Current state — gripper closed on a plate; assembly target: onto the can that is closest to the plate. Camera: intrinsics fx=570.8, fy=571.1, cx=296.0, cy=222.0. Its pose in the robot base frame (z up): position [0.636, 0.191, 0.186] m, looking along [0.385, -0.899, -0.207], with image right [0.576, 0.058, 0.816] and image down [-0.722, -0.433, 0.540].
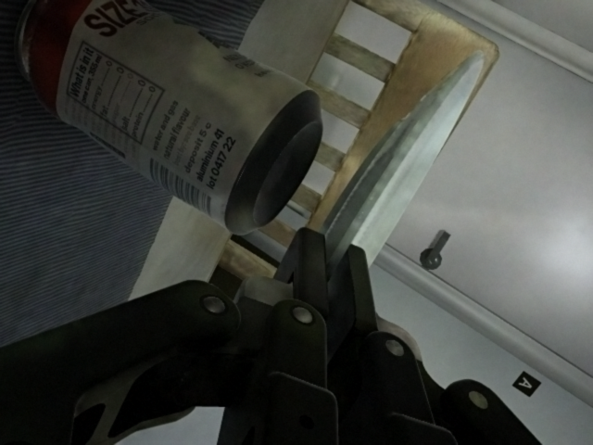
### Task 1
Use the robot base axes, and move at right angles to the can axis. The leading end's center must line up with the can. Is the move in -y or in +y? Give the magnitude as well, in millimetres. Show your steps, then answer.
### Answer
Move down in the image ≈ 3.5 mm, along [-0.89, -0.45, 0.00]
Move away from the camera ≈ 8.3 mm, along [0.45, -0.89, 0.00]
y: 3.5 × -0.45 + 8.3 × -0.89 = -9.0 mm
Answer: -y, 9.0 mm
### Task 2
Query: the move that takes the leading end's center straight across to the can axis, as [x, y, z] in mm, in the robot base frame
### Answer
[0.6, -9.0, 0.0]
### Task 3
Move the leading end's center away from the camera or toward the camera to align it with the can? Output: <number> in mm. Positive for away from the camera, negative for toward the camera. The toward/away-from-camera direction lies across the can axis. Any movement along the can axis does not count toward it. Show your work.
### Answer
Leading end at (351, 208), can at (286, 177)
Gap along the axis ≈ 30.3 mm
Pushed straight on, it lands at (286, 166)
Its miss has a component of 5.7 px toward the camera
Scale that way ≈ 0.68 px/mm
Offset = 5.7 / 0.68 = 8.4 mm
Answer: 8.4
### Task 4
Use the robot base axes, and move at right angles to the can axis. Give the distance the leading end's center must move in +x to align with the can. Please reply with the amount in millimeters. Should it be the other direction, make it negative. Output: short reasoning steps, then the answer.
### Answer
Move down in the image ≈ 3.5 mm, along [-0.89, -0.45, 0.00]
Move away from the camera ≈ 8.3 mm, along [0.45, -0.89, 0.00]
x: 3.5 × -0.89 + 8.3 × 0.45 = 0.6 mm
Answer: 0.6
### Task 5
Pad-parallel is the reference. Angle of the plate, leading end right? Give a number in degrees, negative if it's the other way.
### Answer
-65
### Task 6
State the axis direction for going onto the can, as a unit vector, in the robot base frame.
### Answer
[0.00, 0.00, -1.00]
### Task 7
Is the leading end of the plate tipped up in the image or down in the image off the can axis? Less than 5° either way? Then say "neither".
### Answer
neither
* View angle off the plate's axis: 82°
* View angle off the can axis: 75°
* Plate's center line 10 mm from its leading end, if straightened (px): (374, 222)
